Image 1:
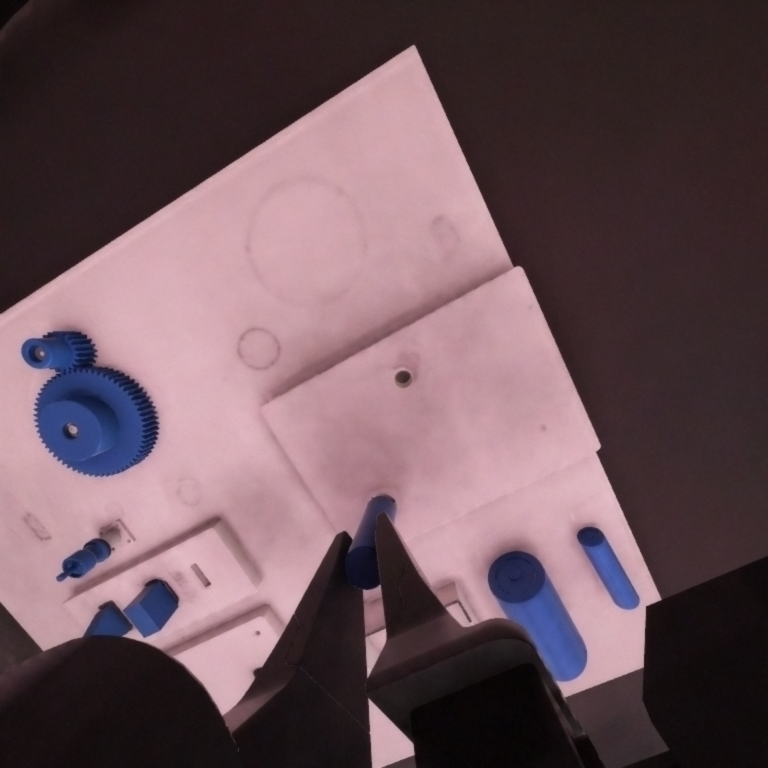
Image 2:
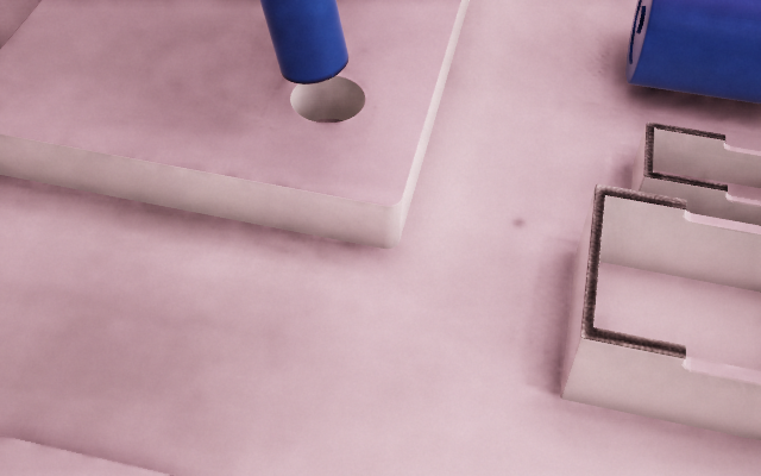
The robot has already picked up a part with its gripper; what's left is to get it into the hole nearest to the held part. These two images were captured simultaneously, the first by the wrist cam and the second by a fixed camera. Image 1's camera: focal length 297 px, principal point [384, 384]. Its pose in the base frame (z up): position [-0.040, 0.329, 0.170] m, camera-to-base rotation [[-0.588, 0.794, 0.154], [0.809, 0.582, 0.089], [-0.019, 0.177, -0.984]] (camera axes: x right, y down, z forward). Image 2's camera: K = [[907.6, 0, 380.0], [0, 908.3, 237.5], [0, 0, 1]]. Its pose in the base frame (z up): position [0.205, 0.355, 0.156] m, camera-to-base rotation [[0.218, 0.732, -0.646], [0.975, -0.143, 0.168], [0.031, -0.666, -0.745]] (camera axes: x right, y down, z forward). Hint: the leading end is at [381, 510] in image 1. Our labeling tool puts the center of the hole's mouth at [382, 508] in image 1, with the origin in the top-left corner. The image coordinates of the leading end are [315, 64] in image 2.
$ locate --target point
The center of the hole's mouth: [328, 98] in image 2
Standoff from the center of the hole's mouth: 8 mm
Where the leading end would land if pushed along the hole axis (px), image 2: [315, 91]
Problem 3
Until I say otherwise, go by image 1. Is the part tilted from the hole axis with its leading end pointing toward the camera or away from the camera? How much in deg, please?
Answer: Away, 10 degrees
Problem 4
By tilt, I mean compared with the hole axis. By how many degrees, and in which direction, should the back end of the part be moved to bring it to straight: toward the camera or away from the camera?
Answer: 10°, away from the camera
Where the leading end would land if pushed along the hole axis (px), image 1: [381, 502]
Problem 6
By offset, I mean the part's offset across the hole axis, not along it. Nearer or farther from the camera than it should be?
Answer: nearer
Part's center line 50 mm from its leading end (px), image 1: [365, 568]
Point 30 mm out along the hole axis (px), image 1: [380, 547]
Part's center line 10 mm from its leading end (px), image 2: [305, 27]
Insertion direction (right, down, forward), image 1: [0.02, -0.18, 0.98]
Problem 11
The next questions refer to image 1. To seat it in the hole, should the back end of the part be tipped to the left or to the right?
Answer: right
